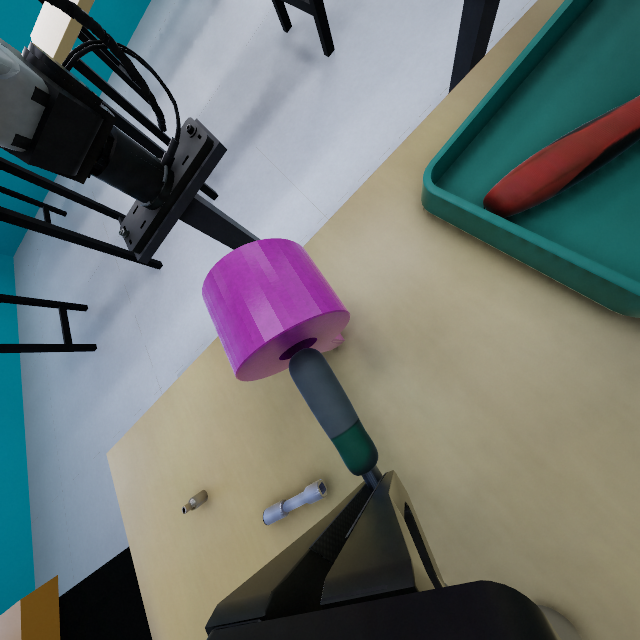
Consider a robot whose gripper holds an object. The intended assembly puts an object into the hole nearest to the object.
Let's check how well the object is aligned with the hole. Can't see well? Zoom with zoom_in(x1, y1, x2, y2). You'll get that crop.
zoom_in(240, 250, 450, 460)
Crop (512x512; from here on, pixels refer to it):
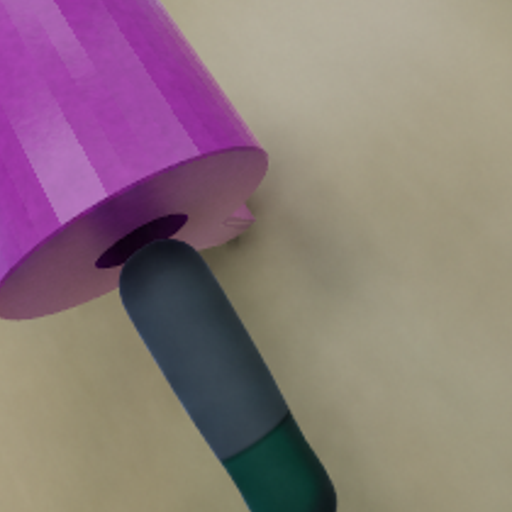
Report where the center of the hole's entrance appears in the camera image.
(143, 241)
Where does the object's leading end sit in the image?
(145, 248)
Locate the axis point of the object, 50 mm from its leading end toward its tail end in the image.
(257, 442)
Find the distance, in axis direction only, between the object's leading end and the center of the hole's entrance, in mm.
1.2 mm
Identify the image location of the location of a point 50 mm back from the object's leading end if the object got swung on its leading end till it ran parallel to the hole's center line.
(254, 444)
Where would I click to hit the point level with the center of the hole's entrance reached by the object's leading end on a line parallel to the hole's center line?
(142, 243)
